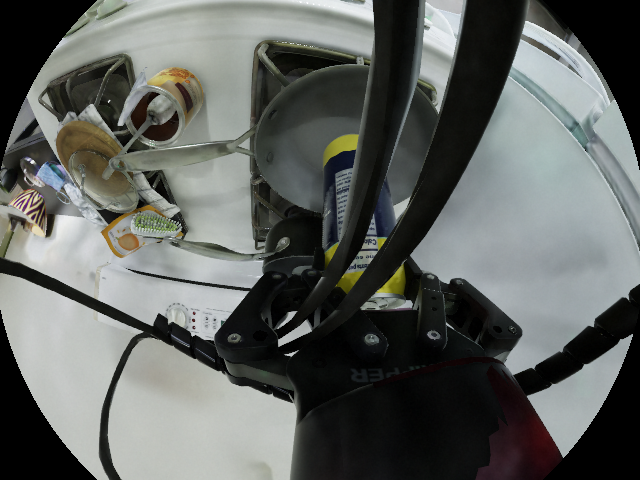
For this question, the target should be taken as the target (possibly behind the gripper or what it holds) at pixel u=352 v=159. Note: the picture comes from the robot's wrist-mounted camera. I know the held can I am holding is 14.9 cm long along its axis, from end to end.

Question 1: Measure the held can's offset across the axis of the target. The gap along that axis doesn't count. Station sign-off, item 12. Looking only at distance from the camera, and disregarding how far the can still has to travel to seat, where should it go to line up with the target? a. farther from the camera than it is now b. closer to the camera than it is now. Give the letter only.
a
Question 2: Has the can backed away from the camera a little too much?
No
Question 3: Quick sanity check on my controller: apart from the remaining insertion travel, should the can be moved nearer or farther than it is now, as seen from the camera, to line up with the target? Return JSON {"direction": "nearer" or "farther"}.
{"direction": "farther"}
